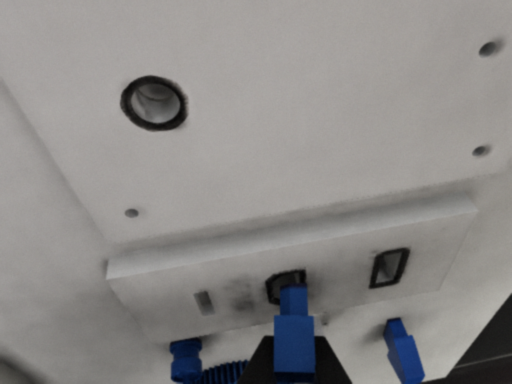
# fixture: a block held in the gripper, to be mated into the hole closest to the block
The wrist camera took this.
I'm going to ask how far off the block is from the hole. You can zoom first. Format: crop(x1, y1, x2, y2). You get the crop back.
crop(230, 214, 400, 384)
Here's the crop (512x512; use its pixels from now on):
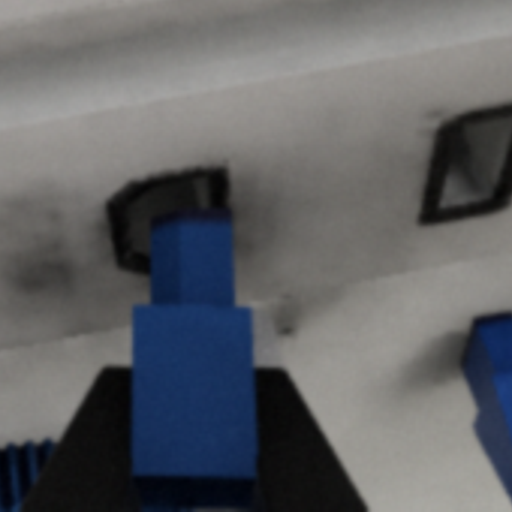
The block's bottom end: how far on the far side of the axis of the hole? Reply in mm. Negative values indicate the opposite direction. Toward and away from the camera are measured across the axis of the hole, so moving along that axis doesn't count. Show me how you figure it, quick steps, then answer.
Leading end at (191, 236), hole at (172, 224)
Gap along the axis ≈ 3.1 mm
Pushed straight in, it lands at (185, 212)
Its miss has a component of 8.7 px closer to the camera
Scale that way ≈ 4.35 px/mm
Offset = 8.7 / 4.35 = 2.0 mm
Answer: -2.0
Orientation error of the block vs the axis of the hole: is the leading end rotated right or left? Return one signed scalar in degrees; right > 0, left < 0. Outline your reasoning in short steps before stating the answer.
Leading end at (191, 236)
20 mm back along its center line: (194, 425)
If it were straight, that would be at (235, 412)
The difference has a component of 42.9 px left
At about 9.8 px/mm, that's 42.9 / 9.8 = 4.4 mm
Its back end leans asin(4.4 / 20) = 13° that way, so its leading end points right
Answer: 13
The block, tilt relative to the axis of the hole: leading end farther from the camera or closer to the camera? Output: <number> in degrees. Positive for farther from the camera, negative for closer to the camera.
-9
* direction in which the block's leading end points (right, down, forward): [0.04, -0.83, 0.56]
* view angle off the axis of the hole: 61 degrees
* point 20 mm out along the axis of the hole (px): (212, 393)
